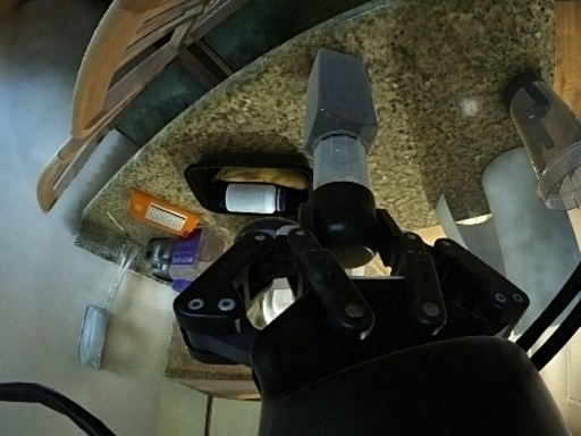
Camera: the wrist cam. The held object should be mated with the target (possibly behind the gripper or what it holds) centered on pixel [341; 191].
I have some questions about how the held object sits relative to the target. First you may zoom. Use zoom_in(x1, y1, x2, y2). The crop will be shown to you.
zoom_in(270, 150, 400, 280)
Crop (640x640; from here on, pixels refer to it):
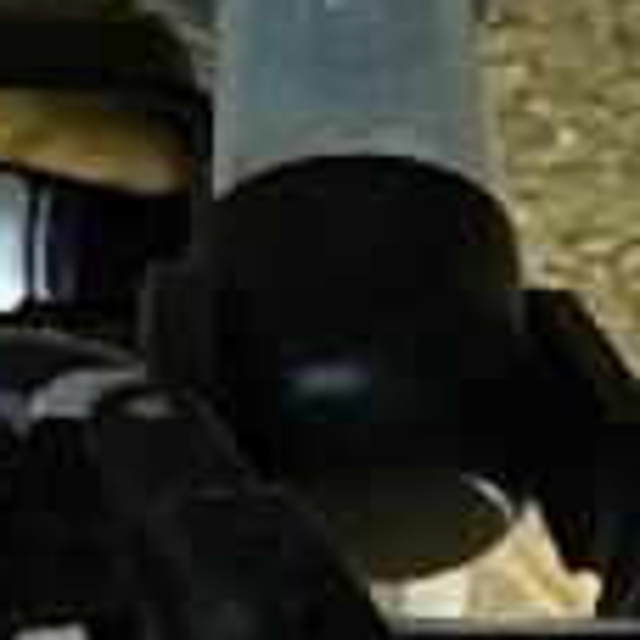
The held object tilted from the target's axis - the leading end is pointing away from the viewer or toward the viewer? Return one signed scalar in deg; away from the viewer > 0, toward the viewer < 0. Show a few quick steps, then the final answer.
Leading end at [353, 262]
30 mm back along its center line: [358, 453]
If it were straight, that would be at [354, 459]
The difference has a component of 6.0 px toward the viewer
At about 3.19 px/mm, that's 6.0 / 3.19 = 1.9 mm
Its tail end leans asin(1.9 / 30) = 4° that way, so its leading end points away from the viewer
Final answer: 4
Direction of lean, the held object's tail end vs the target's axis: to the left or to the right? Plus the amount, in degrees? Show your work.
Leading end at [353, 262]
30 mm back along its center line: [358, 453]
If it were straight, that would be at [354, 459]
The difference has a component of 3.8 px to the right
At about 7.86 px/mm, that's 3.8 / 7.86 = 0.5 mm
Its tail end leans asin(0.5 / 30) = 1° that way, so its leading end points to the left
Final answer: 1 degree right
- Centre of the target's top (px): [353, 204]
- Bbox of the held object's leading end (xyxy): [186, 152, 517, 350]
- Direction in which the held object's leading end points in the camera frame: [0.08, -0.84, 0.54]
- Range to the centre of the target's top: 18.7 cm
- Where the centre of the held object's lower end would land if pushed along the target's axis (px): [352, 202]
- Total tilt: 4 degrees
